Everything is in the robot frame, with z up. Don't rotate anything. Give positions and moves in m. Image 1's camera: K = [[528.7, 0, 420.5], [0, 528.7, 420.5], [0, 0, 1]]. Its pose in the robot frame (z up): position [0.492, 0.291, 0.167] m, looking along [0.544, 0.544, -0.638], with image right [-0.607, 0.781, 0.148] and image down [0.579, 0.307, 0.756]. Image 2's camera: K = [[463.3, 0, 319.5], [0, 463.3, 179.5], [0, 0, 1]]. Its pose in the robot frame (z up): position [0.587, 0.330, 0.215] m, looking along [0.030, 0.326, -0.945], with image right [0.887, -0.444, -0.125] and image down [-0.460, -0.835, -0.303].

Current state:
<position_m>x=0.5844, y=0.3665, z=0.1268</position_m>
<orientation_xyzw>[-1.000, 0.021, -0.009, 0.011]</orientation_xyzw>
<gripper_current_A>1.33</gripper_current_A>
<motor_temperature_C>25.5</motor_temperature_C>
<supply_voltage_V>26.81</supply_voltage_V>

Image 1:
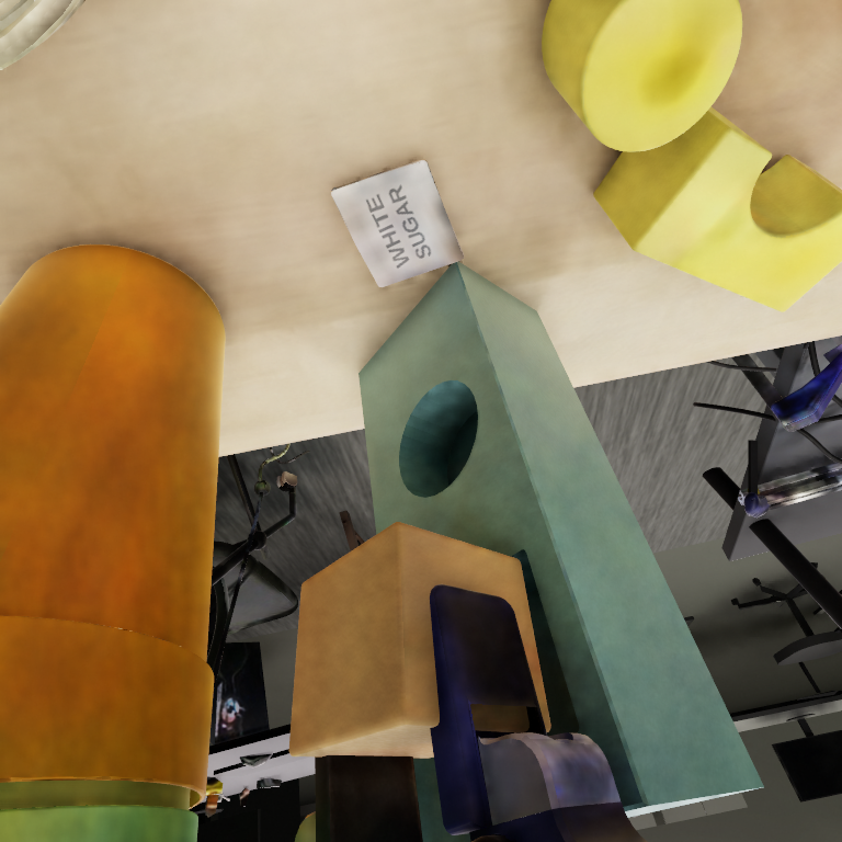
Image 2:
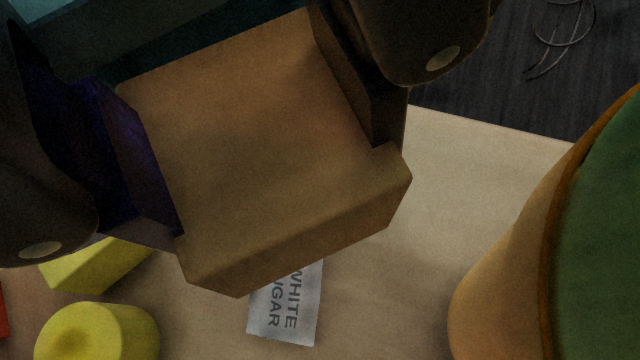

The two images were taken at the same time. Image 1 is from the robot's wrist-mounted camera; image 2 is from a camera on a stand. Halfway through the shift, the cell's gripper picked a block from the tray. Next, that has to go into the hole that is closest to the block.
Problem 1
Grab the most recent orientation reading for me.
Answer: [-1.000, 0.021, -0.009, 0.011]
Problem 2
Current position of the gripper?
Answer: x=0.5844, y=0.3665, z=0.1268
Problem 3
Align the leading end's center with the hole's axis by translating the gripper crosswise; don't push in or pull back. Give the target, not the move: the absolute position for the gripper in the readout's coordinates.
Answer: x=0.5844, y=0.3665, z=0.1275
